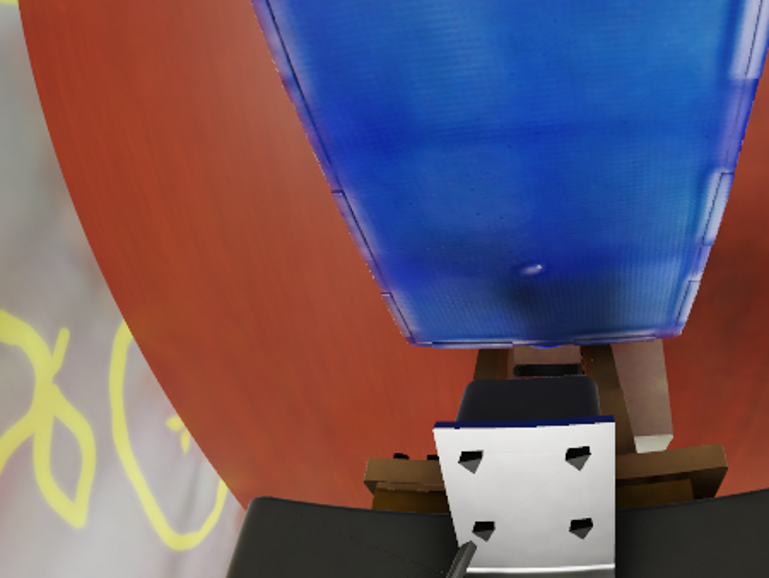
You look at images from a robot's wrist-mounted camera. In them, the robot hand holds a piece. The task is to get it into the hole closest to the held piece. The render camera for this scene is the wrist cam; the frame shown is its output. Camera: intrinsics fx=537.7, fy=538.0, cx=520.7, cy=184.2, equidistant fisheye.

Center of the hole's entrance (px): [549, 370]
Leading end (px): [547, 344]
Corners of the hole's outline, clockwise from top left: [517, 365], [580, 363], [581, 374], [517, 376]
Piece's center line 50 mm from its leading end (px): [540, 253]
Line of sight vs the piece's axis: 26°
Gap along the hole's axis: 16.0 mm
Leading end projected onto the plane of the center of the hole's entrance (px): [548, 365]
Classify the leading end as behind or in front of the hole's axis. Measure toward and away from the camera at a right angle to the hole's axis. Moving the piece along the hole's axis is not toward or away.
Behind
